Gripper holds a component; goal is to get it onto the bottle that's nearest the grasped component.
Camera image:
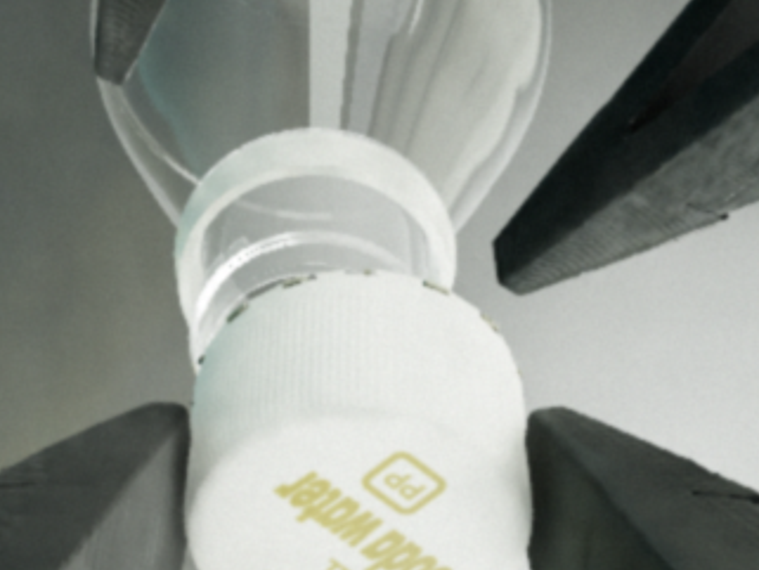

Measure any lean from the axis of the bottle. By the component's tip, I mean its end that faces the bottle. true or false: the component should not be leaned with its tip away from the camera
false

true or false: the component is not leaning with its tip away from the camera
true

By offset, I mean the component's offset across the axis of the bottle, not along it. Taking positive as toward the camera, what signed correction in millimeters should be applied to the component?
-9.3 mm

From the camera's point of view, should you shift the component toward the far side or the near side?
The far side
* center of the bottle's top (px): [312, 365]
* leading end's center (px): [358, 400]
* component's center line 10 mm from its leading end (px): [357, 473]
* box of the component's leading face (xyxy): [193, 266, 523, 520]
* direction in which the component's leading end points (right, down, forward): [0.01, -0.62, 0.78]
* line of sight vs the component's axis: 40 degrees
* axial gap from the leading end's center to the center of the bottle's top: 19.8 mm
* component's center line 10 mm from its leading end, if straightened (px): [358, 466]
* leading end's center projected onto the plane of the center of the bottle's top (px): [356, 289]
